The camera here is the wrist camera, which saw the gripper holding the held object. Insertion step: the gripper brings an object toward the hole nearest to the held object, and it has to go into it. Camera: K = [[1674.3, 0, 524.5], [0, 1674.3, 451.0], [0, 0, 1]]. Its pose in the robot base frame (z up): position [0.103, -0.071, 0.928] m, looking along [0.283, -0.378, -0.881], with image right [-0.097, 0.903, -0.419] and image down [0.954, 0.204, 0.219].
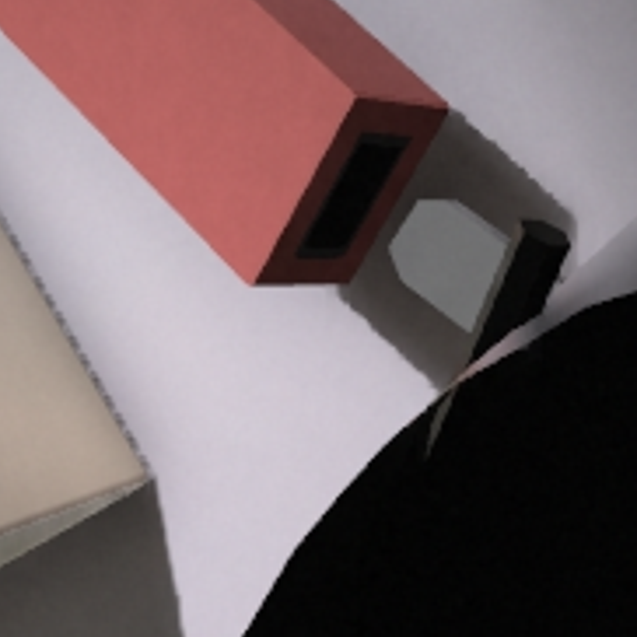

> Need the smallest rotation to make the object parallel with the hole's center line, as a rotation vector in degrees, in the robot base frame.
[6, -2, -4]
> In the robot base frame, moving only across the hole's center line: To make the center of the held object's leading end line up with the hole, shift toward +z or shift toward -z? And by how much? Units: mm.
+z, 0.5 mm
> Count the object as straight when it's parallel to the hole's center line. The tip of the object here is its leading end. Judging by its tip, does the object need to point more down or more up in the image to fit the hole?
up
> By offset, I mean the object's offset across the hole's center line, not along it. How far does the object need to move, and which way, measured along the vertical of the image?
1.6 mm toward the bottom
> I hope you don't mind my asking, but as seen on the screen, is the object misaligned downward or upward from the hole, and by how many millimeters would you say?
Upward, 1.6 mm
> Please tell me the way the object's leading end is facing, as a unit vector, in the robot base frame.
[-0.40, -0.91, -0.09]
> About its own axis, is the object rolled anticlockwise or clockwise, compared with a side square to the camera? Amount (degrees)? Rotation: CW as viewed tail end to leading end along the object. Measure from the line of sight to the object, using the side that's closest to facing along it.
Anticlockwise, 18°
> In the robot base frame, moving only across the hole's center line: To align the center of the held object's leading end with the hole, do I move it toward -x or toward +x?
+x
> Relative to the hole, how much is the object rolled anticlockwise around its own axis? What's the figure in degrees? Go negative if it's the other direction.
-4
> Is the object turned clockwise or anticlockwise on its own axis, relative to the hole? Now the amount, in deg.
Clockwise, 4°
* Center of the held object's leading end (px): [407, 224]
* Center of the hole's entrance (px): [352, 197]
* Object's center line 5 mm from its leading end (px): [450, 256]
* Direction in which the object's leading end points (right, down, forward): [-0.75, -0.59, 0.31]
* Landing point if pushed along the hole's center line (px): [364, 182]
